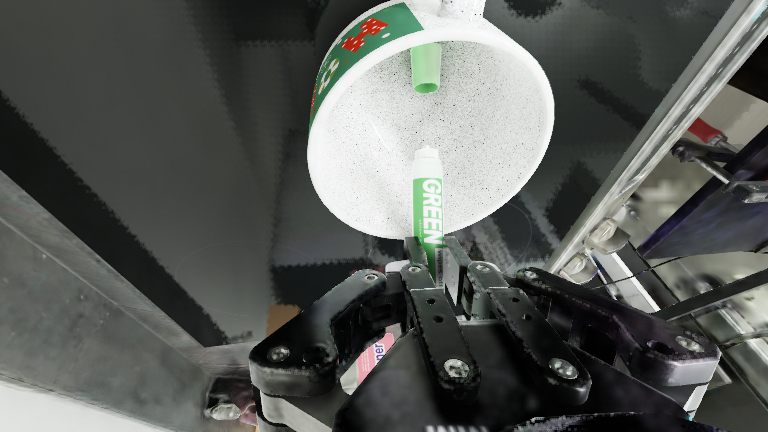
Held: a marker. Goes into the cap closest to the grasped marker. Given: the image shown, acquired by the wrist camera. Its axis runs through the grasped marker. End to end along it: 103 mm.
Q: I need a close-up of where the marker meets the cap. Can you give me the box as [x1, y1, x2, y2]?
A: [300, 30, 500, 230]
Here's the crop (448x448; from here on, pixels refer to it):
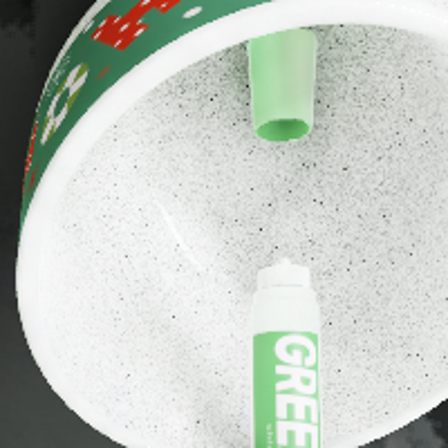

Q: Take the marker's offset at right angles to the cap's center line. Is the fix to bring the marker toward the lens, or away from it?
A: Away from the lens, 5 mm.

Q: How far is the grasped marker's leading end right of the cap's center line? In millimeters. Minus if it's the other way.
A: 0

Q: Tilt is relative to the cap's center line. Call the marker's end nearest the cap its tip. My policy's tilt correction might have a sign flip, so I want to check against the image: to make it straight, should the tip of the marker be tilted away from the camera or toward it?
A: The tip should be tilted toward the camera.

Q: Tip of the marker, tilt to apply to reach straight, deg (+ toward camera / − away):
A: 5°

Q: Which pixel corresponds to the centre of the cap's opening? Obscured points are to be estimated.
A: [282, 130]

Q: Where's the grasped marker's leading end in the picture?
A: [283, 258]

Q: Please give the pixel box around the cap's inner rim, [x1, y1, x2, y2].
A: [256, 118, 309, 141]

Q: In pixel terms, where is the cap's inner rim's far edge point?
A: [282, 141]

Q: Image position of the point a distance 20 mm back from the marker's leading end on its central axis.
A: [284, 333]

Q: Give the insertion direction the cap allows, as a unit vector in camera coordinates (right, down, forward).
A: [0.00, -1.00, 0.00]

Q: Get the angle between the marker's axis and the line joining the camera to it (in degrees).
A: 72

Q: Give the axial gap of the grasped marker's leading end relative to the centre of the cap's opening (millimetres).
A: 36

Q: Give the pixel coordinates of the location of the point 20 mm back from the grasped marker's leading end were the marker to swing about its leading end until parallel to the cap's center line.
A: [283, 334]

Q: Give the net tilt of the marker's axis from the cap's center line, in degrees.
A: 5
